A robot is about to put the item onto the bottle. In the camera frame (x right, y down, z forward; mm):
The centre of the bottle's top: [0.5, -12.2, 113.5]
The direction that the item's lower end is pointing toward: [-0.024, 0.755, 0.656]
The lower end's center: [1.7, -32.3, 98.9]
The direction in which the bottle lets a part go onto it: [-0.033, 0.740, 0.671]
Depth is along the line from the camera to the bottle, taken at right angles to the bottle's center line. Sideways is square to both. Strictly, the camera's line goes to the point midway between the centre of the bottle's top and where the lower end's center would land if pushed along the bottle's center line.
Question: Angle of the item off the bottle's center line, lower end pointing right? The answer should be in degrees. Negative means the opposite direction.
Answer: 0.5

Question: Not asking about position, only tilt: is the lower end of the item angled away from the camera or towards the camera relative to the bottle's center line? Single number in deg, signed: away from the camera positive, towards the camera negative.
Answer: -1.2

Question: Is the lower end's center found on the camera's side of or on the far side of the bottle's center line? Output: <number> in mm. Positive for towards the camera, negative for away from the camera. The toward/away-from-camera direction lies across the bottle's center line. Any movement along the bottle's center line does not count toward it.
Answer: -3
